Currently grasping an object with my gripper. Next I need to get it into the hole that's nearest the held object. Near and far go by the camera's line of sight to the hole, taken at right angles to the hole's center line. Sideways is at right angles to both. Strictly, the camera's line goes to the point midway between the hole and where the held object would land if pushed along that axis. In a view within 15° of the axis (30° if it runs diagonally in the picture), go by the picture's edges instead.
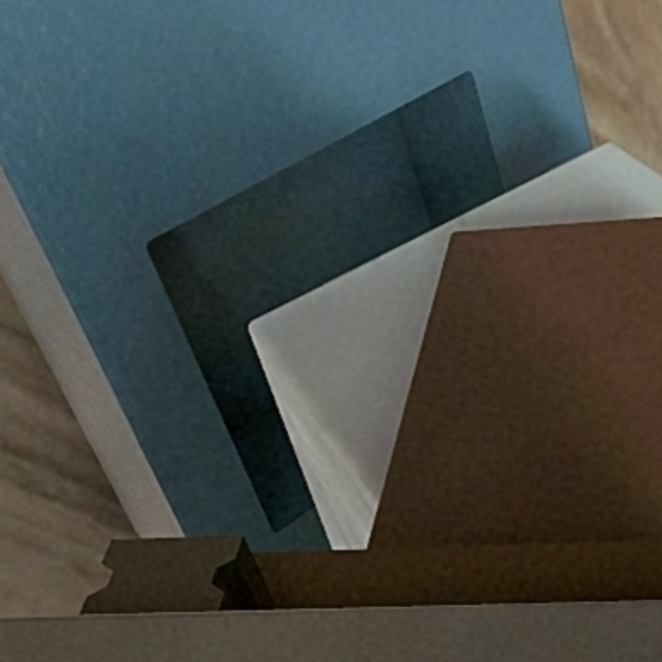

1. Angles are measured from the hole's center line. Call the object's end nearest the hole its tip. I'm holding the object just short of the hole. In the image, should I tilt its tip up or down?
Down

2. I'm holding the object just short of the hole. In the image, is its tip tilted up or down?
Up

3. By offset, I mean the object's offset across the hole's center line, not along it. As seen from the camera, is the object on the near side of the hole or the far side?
near
